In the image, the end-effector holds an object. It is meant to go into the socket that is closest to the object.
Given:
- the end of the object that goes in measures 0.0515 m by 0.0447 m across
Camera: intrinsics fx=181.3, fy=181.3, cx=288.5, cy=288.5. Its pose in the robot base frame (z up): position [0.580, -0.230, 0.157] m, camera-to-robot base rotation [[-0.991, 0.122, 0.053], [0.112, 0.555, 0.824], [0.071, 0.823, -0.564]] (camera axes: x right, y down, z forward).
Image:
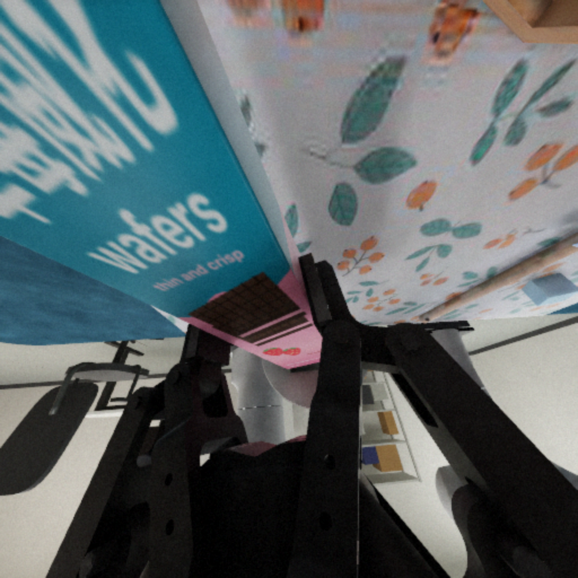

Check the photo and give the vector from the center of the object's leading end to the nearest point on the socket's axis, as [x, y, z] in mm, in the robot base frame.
[-2.2, -0.2, 3.0]

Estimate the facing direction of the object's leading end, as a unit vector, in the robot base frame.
[-0.23, 0.97, 0.00]

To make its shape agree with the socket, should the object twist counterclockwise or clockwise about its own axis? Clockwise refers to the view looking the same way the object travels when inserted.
clockwise

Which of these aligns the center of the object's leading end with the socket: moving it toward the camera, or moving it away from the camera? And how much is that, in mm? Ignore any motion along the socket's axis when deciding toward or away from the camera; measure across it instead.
toward, 3.3 mm

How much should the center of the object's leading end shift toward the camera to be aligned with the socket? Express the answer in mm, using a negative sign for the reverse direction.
3.3

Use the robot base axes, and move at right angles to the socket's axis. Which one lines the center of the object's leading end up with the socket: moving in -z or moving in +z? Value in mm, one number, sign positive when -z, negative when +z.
-3.0

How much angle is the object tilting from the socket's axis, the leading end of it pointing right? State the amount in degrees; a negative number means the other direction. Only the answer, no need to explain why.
9

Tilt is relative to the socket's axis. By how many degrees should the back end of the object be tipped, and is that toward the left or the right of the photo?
9°, toward the right.

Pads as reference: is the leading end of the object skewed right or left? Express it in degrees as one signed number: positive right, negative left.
0

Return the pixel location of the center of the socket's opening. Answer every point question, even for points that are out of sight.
(312, 345)

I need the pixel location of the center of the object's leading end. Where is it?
(308, 340)

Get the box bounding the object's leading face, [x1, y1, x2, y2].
[282, 313, 341, 369]

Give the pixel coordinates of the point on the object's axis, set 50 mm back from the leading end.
(292, 322)

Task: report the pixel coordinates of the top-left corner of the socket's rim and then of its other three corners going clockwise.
(285, 327), (334, 321), (344, 367), (287, 373)

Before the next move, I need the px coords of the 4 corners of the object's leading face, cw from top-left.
(282, 326), (328, 313), (341, 357), (287, 369)

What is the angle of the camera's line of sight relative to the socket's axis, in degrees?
16°

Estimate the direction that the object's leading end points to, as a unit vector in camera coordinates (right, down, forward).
[0.34, 0.51, 0.79]

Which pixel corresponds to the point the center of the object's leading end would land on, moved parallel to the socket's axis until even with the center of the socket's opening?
(309, 343)
